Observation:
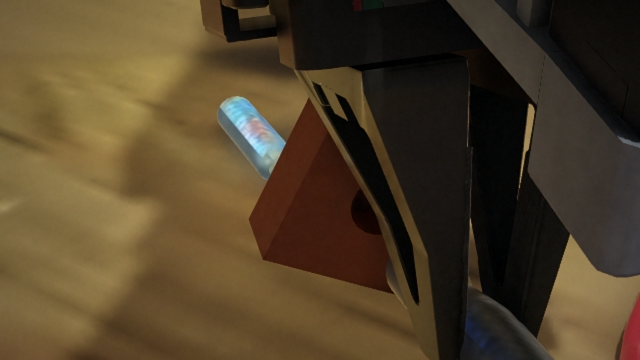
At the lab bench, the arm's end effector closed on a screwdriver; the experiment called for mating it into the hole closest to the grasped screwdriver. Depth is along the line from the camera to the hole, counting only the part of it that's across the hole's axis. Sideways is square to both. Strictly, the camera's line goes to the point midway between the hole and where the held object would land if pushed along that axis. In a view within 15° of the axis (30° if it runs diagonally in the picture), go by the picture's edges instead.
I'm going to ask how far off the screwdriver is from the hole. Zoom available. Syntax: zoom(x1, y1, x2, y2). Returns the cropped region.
zoom(280, 50, 590, 360)
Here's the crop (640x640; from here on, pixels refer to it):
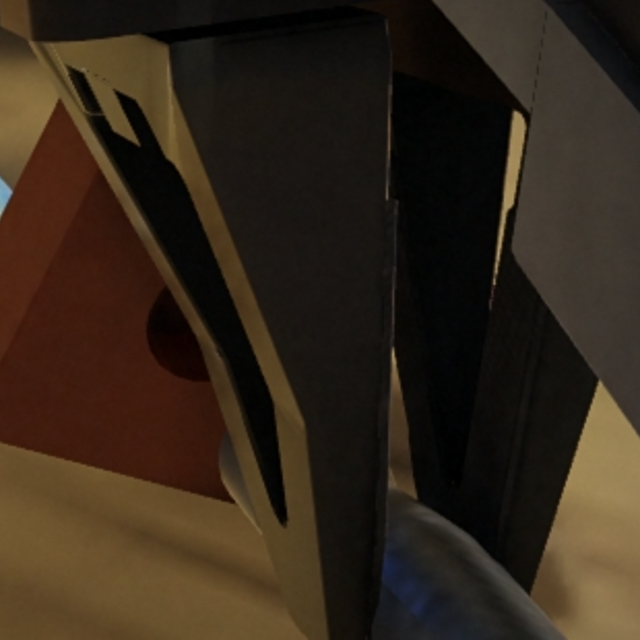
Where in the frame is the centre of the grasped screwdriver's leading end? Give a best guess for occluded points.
[281, 451]
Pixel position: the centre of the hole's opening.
[216, 320]
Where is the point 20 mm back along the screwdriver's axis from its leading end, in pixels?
[344, 514]
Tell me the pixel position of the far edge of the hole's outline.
[244, 371]
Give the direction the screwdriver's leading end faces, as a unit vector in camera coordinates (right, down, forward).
[-0.29, -0.30, 0.91]
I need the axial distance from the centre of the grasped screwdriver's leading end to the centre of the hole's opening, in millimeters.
26.7 mm
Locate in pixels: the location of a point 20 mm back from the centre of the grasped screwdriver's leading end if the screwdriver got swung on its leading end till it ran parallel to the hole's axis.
[334, 546]
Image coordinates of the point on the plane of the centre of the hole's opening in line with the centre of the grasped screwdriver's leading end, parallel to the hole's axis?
[219, 340]
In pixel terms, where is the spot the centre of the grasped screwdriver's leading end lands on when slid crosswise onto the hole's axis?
[277, 430]
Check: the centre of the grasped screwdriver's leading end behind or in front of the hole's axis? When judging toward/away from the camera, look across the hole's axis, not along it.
Behind
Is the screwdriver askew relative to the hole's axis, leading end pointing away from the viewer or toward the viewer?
Away
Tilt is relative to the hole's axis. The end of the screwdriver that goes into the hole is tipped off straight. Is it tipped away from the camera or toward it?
away
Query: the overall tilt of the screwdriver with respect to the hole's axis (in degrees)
12.3°
